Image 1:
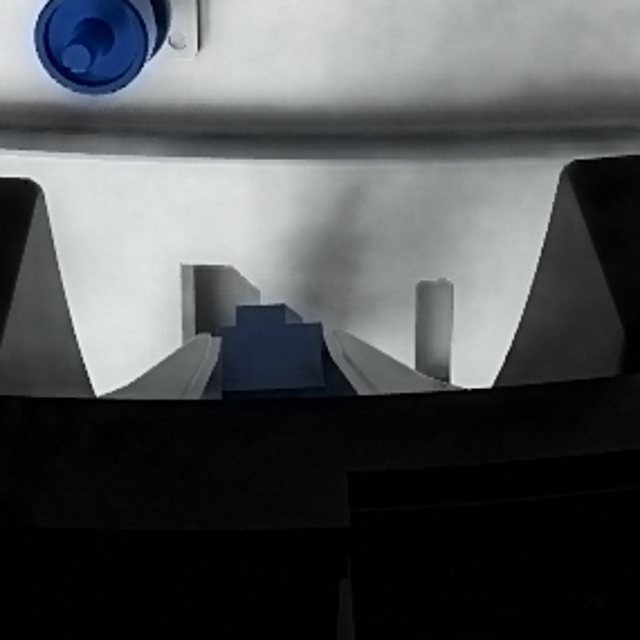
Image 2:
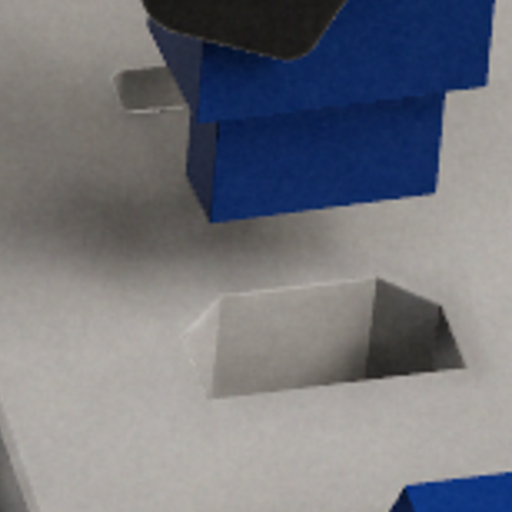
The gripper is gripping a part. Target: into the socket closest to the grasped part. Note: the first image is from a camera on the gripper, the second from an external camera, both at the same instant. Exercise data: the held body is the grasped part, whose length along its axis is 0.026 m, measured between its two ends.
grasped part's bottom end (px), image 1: [271, 362]
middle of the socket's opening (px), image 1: [221, 329]
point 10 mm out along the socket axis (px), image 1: [211, 363]
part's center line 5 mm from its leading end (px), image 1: [272, 380]
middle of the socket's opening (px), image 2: [318, 333]
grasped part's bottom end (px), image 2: [306, 175]
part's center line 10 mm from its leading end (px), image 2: [316, 59]
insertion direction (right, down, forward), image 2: [-0.08, 0.74, 0.67]
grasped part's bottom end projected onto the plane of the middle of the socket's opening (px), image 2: [296, 264]
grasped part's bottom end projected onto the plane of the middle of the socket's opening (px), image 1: [277, 333]
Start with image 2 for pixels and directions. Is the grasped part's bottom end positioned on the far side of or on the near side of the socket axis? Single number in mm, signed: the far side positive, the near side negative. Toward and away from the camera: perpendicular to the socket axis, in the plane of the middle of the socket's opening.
+6.9
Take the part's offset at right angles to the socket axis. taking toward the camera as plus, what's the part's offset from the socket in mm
-6.9 mm
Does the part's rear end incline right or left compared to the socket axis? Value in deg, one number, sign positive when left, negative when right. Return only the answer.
+1
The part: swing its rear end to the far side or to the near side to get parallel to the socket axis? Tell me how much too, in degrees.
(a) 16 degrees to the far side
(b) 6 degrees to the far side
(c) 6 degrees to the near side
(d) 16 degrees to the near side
c
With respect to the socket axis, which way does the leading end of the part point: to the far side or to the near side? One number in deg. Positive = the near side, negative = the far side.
+6
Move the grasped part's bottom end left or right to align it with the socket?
right
